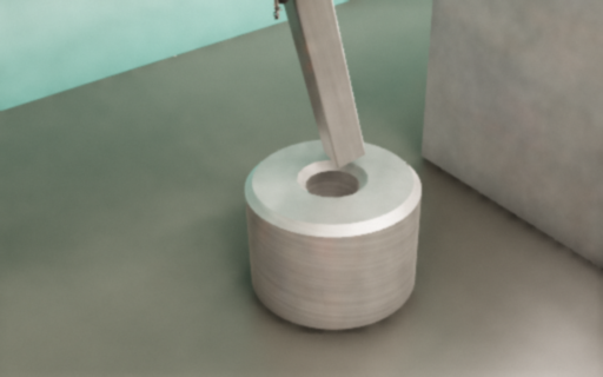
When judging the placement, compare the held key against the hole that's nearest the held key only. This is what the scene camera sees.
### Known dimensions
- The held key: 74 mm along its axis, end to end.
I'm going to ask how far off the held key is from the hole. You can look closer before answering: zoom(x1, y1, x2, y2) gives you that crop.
zoom(200, 0, 460, 260)
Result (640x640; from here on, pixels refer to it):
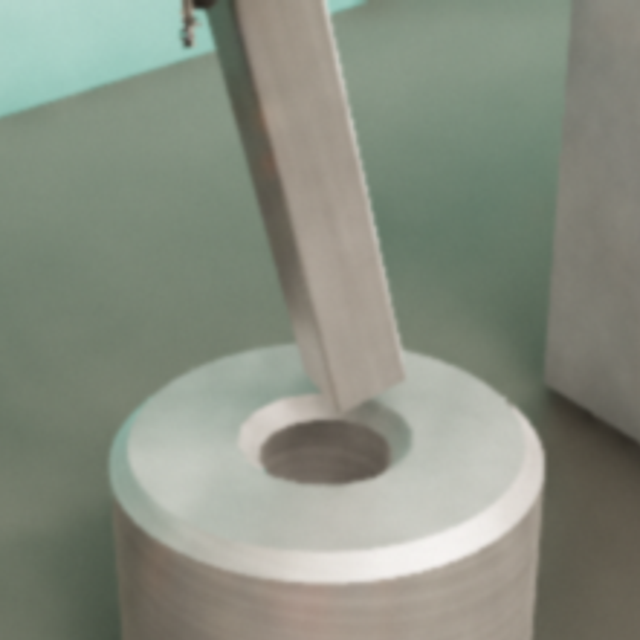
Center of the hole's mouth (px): (325, 437)
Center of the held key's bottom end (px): (355, 377)
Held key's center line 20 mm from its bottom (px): (319, 227)
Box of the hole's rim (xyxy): [243, 396, 406, 482]
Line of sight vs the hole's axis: 58.3 deg
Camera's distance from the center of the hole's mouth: 17.9 cm
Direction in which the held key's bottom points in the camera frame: [0.21, 0.65, 0.73]
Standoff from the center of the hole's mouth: 6 mm
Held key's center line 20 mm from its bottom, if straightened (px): (357, 191)
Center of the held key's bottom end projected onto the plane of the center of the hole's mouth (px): (355, 428)
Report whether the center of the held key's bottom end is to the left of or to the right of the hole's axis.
Right
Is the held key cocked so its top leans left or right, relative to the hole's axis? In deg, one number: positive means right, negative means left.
-10.2
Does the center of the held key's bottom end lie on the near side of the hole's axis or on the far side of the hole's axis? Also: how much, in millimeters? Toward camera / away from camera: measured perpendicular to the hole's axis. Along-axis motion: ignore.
2 mm to the far side
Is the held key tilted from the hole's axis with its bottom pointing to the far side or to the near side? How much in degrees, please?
16.4 deg to the far side
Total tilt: 19.2 deg
